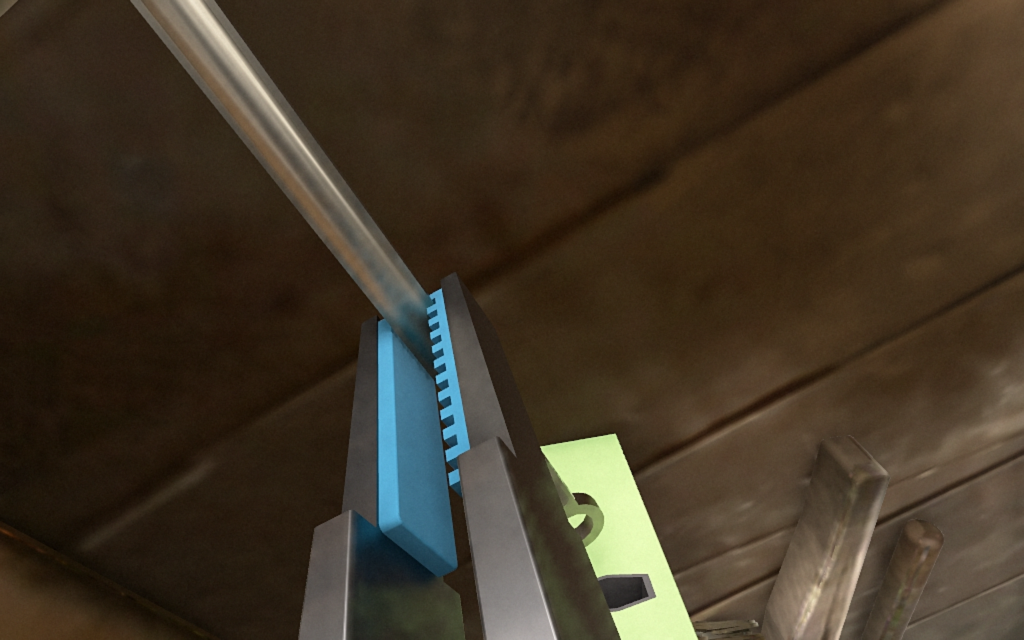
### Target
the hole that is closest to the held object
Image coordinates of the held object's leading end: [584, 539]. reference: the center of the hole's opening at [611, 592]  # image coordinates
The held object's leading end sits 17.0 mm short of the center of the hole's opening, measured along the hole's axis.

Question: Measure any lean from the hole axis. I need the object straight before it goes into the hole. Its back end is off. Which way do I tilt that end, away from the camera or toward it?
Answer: Away from the camera.

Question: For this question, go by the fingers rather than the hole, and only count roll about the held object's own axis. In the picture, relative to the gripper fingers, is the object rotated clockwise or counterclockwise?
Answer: It's rotated counterclockwise.

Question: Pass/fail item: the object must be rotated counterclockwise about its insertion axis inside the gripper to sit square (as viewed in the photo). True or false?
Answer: False

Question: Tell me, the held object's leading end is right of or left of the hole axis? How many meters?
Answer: Left, 0.006 m

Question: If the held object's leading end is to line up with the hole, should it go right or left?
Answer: Right

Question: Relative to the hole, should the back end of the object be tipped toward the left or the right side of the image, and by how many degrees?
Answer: Toward the right side, 20 degrees

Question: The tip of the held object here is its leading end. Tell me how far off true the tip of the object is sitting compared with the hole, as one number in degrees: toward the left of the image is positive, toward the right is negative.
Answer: -20°

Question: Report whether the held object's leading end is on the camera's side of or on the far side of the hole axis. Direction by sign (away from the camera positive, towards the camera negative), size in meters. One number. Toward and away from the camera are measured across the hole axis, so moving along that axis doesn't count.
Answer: 0.005

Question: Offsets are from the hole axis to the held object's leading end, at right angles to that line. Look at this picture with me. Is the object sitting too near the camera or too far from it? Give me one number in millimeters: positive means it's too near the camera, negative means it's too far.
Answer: -5 mm

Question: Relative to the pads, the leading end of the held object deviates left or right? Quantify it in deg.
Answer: 0 deg
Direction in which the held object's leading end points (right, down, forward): [0.46, 0.72, 0.53]
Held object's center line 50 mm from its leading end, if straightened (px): [572, 396]
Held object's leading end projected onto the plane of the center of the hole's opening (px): [587, 578]
